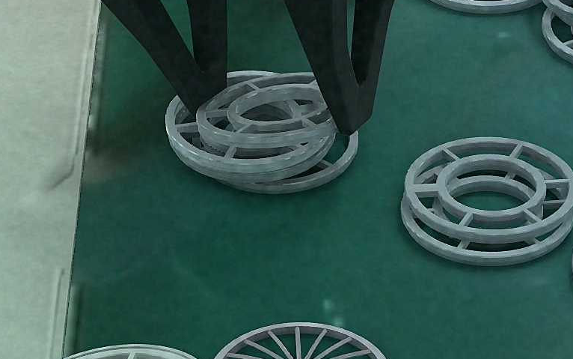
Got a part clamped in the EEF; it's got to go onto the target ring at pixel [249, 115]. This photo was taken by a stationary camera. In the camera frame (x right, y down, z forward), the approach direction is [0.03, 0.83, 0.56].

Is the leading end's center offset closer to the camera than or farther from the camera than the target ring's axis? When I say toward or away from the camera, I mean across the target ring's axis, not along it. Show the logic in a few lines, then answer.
Leading end at [282, 117], target ring at [249, 115]
Gap along the axis ≈ 7.7 mm
Pushed straight on, it lands at [282, 137]
Its miss has a component of 23.4 px closer to the camera
Scale that way ≈ 1.77 px/mm
Offset = 23.4 / 1.77 = 13.2 mm
Final answer: Closer
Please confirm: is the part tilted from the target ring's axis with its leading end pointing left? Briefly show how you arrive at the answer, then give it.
Leading end at [282, 117]
10 mm back along its center line: [278, 86]
If it were straight, that would be at [282, 89]
The difference has a component of 3.8 px left
At about 3.27 px/mm, that's 3.8 / 3.27 = 1.2 mm
Its top leans asin(1.2 / 10) = 7° that way, so its leading end points right
Final answer: No
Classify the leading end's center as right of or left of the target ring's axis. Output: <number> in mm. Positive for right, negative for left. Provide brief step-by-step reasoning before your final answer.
Leading end at [282, 117], target ring at [249, 115]
Gap along the axis ≈ 7.7 mm
Pushed straight on, it lands at [282, 137]
Its miss has a component of 33.3 px right
Scale that way ≈ 3.22 px/mm
Offset = 33.3 / 3.22 = 10.3 mm
Final answer: 10.3
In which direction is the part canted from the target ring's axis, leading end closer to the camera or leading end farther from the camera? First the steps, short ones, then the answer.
If it were straight, the part would be seen about 57° from end-on
It's seen about 69° from end-on
Its top leans 69 - 57 = 12° farther from the camera, so its leading end points closer to the camera
Final answer: Closer
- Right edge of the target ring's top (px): [334, 113]
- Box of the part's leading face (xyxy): [201, 86, 364, 149]
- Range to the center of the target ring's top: 90.0 cm
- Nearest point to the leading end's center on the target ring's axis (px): [248, 94]
